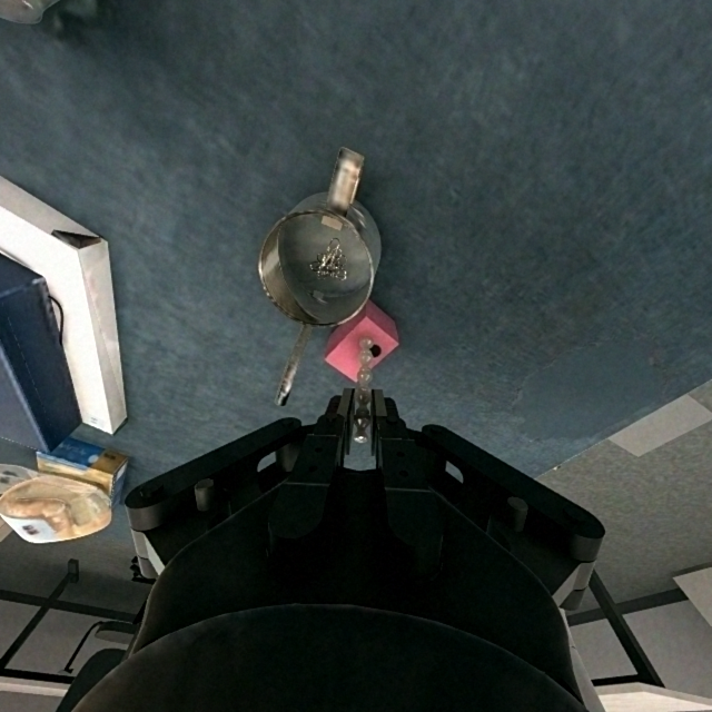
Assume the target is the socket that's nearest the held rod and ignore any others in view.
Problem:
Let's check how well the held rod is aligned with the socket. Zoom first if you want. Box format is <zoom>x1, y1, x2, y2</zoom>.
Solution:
<zoom>300, 300, 420, 420</zoom>
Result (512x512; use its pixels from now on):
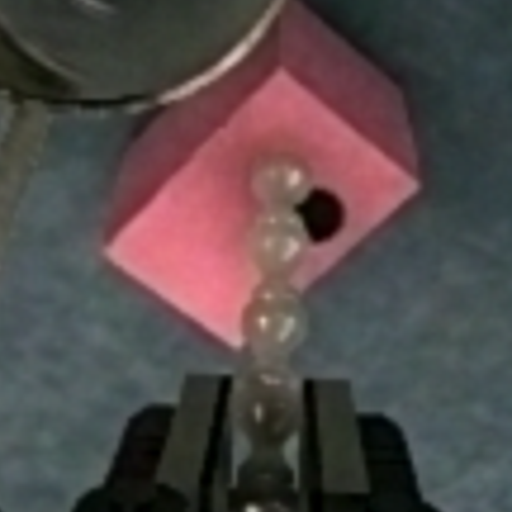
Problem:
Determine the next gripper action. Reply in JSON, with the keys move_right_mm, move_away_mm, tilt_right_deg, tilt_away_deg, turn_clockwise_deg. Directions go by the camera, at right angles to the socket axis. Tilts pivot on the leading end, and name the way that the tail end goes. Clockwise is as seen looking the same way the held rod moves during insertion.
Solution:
{"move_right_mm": 5.4, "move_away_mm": 11.2, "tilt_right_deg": 3, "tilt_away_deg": -18, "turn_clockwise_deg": 0}
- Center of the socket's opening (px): [312, 216]
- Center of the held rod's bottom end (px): [282, 170]
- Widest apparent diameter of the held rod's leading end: 60 px
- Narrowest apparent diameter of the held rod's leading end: 41 px
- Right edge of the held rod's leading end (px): [312, 170]
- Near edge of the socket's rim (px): [312, 188]
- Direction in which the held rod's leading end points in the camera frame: [0.07, -0.77, 0.64]
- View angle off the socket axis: 32°
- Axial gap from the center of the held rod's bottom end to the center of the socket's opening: 2.0 mm
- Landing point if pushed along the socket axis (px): [282, 164]
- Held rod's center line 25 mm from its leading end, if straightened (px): [282, 244]
